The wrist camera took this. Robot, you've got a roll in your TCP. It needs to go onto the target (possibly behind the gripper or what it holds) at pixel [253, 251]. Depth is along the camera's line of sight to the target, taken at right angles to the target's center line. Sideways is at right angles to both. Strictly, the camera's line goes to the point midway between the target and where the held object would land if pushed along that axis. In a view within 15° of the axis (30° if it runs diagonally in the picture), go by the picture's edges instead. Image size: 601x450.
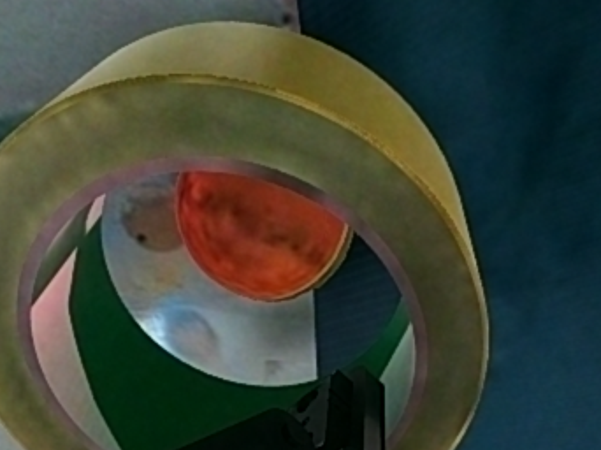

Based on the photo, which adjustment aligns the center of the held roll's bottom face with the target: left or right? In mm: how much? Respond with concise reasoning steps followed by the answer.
Leading end at (257, 260), target at (253, 251)
Gap along the axis ≈ 6.3 mm
Pushed straight on, it lands at (261, 248)
Its miss has a component of 6.5 px right
Scale that way ≈ 4.09 px/mm
Offset = 6.5 / 4.09 = 1.6 mm
Final answer: left, 1.6 mm

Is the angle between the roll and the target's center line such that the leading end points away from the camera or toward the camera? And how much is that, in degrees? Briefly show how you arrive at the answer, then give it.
Leading end at (257, 260)
30 mm back along its center line: (241, 318)
If it were straight, that would be at (237, 327)
The difference has a component of 8.9 px toward the camera
At about 3.79 px/mm, that's 8.9 / 3.79 = 2.3 mm
Its tail end leans asin(2.3 / 30) = 4° that way, so its leading end points away from the camera
Final answer: away, 4°

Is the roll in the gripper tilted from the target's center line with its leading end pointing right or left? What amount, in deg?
0°

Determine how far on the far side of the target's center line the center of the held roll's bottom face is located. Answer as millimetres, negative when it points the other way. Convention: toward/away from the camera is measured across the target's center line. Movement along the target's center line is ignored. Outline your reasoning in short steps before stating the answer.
Leading end at (257, 260), target at (253, 251)
Gap along the axis ≈ 6.3 mm
Pushed straight on, it lands at (261, 248)
Its miss has a component of 5.8 px toward the camera
Scale that way ≈ 3.49 px/mm
Offset = 5.8 / 3.49 = 1.7 mm
Final answer: -1.7
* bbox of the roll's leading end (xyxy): [35, 22, 464, 428]
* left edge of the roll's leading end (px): (35, 180)
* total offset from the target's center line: 2.3 mm
